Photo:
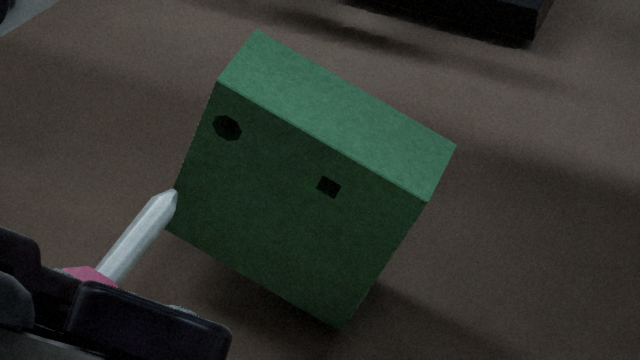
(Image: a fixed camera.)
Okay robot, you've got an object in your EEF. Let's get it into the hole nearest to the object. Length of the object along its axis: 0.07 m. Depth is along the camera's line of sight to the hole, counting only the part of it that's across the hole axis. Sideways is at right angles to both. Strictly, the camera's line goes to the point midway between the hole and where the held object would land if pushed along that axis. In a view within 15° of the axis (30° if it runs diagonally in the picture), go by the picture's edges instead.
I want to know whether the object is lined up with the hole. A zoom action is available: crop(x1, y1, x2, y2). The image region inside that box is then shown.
crop(70, 50, 280, 260)
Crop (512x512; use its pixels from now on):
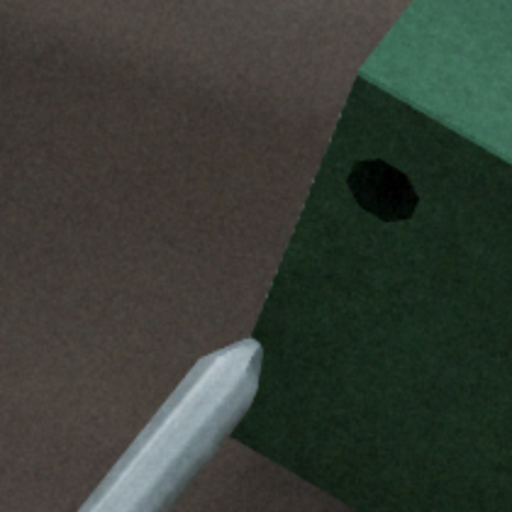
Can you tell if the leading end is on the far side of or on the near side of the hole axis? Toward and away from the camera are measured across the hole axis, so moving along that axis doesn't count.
near side
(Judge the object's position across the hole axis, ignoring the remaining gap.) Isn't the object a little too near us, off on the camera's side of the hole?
Yes
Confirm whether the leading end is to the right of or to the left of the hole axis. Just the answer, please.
left
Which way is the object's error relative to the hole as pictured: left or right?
Left
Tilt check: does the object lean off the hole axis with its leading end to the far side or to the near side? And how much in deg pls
far side, 4°
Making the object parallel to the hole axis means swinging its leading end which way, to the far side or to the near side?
near side
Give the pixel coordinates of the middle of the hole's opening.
(382, 190)
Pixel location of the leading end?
(253, 346)
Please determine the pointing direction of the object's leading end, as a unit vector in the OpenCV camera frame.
[0.36, -0.56, 0.74]
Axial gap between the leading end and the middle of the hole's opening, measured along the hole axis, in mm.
32 mm
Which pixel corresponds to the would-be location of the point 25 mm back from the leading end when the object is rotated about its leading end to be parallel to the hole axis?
(140, 498)
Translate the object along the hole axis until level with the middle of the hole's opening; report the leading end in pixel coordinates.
(382, 172)
